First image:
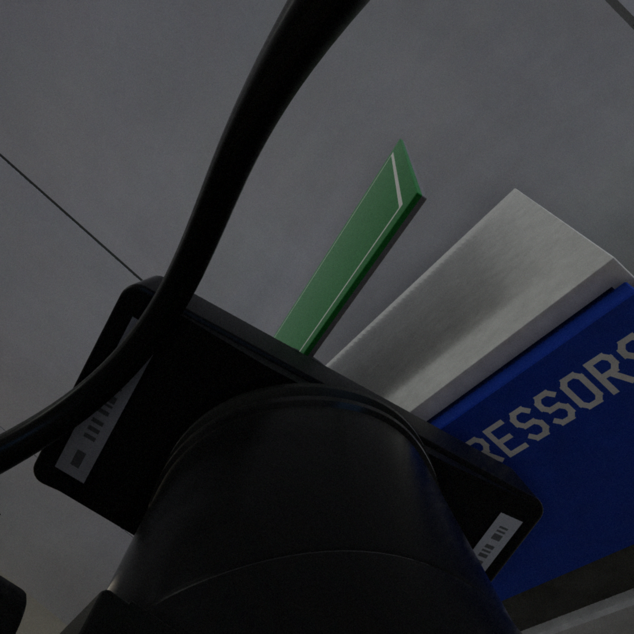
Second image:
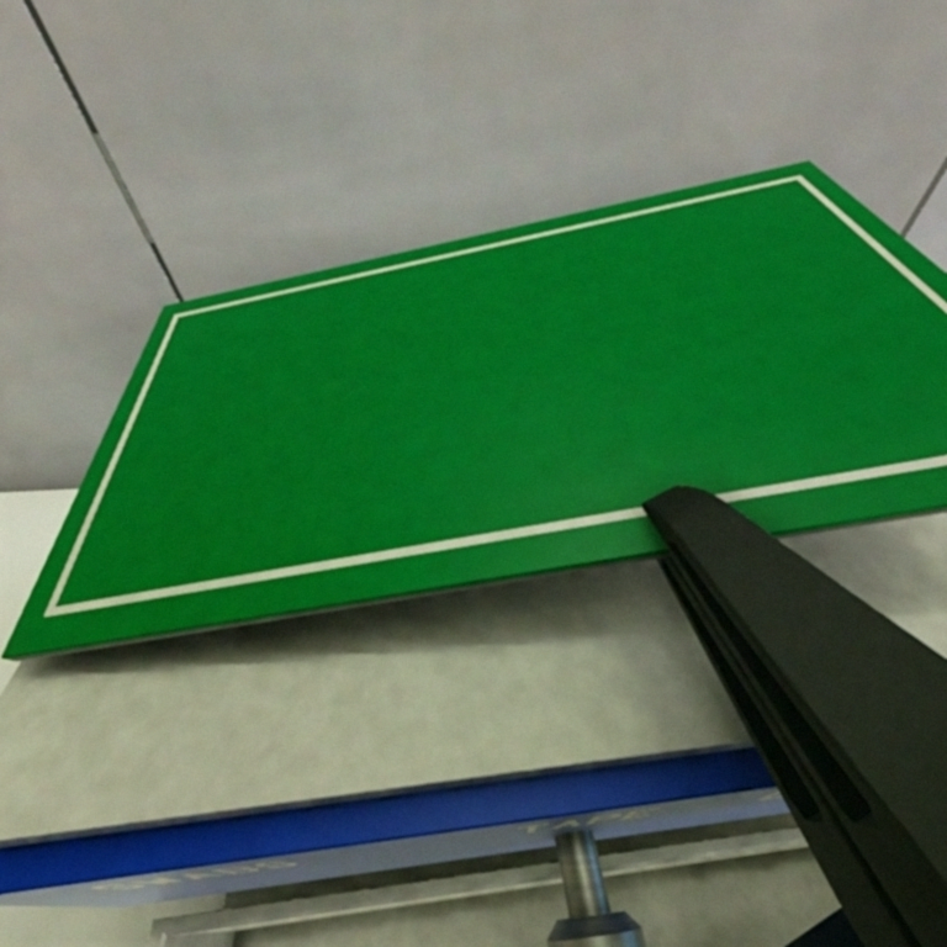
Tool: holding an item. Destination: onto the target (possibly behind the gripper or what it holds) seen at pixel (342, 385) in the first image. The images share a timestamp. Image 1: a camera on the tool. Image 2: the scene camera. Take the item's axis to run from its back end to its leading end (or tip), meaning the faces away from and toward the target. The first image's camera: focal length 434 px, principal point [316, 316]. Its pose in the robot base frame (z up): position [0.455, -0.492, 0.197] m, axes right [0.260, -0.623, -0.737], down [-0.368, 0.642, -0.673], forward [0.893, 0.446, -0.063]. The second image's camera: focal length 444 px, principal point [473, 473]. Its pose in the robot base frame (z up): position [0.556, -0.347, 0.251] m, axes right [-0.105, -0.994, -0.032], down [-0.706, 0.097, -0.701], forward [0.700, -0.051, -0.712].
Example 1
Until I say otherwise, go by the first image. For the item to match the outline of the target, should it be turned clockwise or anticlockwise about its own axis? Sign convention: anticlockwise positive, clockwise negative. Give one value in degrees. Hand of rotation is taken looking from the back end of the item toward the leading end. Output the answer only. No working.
1

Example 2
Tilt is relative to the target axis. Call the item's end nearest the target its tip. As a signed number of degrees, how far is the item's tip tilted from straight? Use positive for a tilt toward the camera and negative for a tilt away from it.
-4°

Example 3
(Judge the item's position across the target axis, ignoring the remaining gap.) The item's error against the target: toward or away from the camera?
Away

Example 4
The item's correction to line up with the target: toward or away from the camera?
Toward

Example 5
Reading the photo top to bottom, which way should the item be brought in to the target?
Toward the top

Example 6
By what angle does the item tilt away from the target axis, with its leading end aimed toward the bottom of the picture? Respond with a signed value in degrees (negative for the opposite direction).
-13
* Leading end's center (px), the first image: [289, 346]
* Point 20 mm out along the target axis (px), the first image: [315, 361]
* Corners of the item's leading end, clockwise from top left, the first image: [405, 142], [427, 198], [175, 547], [237, 402]
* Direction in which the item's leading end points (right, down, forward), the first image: [0.86, 0.49, 0.15]
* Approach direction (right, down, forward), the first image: [0.74, 0.67, 0.06]
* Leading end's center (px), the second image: [491, 367]
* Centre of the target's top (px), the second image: [518, 470]
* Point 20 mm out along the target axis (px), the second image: [521, 423]
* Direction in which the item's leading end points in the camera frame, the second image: [0.17, 0.54, 0.83]
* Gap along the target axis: 35.5 mm
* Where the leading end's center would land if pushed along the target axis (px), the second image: [491, 458]
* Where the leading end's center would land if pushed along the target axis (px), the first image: [335, 387]

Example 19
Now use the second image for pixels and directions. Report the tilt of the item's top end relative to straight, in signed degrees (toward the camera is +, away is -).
+12°
